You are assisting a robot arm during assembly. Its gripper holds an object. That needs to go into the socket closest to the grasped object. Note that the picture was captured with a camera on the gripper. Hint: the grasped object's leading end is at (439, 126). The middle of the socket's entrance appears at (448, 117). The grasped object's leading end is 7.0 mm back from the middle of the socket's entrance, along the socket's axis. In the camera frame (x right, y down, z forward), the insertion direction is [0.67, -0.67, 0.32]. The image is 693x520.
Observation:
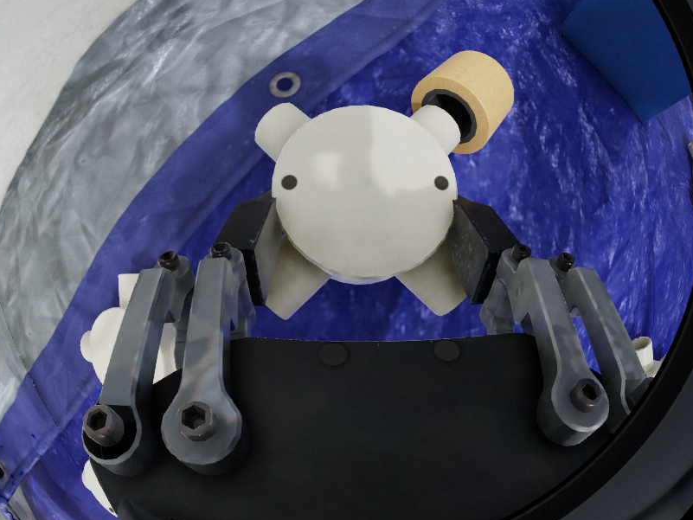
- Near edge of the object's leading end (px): (450, 114)
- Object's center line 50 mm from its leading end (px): (369, 195)
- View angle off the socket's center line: 44°
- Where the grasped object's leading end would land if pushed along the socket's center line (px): (446, 118)
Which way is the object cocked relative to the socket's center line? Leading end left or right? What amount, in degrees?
Right, 1°
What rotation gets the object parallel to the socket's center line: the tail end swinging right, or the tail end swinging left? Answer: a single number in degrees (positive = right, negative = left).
1
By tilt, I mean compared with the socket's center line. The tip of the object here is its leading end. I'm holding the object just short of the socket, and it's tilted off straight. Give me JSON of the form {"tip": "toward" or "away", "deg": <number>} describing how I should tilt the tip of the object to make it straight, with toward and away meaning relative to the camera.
{"tip": "away", "deg": 7}
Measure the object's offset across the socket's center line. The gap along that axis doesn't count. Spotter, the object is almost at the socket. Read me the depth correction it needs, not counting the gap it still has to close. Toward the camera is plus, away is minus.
+1.6 mm
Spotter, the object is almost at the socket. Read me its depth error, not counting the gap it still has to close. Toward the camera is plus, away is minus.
-1.6 mm
